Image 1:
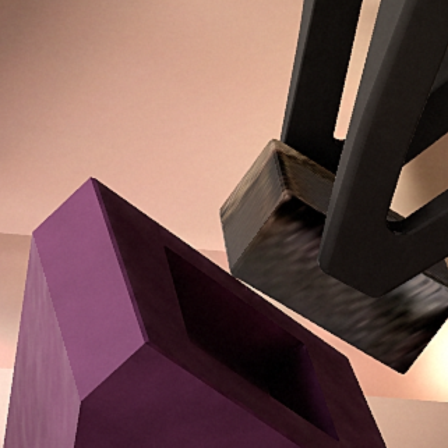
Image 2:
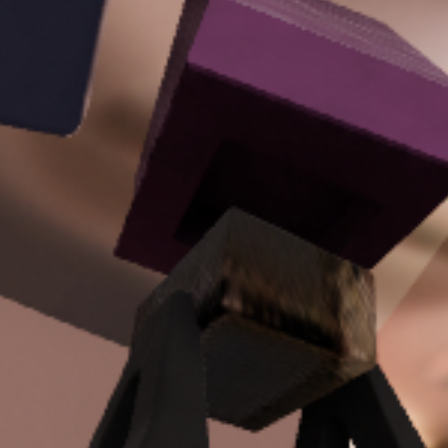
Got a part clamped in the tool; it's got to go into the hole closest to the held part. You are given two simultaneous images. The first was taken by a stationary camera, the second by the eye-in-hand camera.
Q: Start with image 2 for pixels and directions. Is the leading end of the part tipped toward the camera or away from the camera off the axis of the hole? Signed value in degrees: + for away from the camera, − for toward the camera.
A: 7.1

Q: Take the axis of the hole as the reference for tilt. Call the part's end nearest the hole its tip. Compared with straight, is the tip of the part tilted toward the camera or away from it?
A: The tip is tilted 7.1° away from the camera.

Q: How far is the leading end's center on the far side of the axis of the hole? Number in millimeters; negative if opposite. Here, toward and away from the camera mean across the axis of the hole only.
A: -0.5

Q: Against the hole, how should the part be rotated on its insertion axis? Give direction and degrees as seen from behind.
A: Anticlockwise 10.8°

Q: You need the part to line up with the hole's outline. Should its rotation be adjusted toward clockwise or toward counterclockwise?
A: It should be adjusted toward counterclockwise.

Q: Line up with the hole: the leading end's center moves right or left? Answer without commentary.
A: Right

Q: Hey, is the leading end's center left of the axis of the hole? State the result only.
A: Yes

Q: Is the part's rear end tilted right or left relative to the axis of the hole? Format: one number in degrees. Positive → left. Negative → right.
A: -6.9

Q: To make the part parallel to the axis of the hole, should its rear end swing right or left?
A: Left
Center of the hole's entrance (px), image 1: (250, 343)
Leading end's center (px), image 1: (307, 293)
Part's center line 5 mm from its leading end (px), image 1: (322, 274)
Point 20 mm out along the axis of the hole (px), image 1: (321, 279)
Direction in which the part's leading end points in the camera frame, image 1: [-0.57, 0.78, 0.27]
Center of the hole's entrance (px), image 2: (269, 224)
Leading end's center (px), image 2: (249, 289)
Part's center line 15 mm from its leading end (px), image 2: (241, 356)
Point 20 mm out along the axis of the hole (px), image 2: (247, 309)
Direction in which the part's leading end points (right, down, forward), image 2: [0.10, -0.68, 0.73]
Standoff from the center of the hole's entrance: 16.1 mm
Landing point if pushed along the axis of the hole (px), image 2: (266, 222)
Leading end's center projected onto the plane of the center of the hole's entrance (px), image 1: (250, 344)
